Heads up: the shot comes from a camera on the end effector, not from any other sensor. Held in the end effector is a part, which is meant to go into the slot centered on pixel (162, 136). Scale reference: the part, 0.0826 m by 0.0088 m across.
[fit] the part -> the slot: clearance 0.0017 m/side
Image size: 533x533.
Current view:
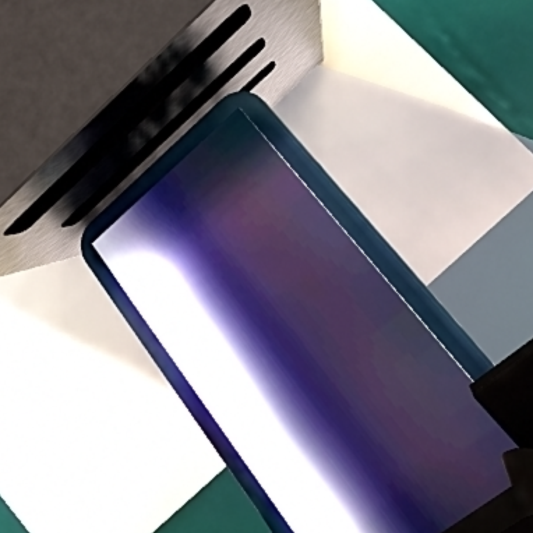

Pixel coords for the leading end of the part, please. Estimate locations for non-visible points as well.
(156, 163)

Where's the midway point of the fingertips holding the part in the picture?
(401, 469)

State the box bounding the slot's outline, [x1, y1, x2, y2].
[62, 38, 265, 227]

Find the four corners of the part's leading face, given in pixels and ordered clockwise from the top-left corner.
(77, 231), (230, 87), (238, 92), (90, 230)

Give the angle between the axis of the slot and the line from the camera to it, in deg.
74.1

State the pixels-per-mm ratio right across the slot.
3.2

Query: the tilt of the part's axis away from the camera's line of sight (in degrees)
69.4

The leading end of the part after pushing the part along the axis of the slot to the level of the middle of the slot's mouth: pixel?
(154, 160)

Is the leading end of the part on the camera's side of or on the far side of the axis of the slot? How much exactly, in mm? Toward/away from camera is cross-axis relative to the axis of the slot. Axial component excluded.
16 mm to the far side

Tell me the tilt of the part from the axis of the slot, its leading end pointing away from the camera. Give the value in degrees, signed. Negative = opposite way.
6.6

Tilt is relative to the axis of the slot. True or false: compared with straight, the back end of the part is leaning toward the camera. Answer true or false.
true

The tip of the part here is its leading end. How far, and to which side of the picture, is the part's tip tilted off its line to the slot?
2.6° to the right

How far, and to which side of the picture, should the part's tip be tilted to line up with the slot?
2.6° to the left

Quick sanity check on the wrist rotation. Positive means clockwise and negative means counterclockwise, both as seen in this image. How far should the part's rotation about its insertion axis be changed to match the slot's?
3.8°

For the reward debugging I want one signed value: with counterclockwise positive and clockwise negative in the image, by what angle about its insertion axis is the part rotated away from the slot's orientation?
3.8°
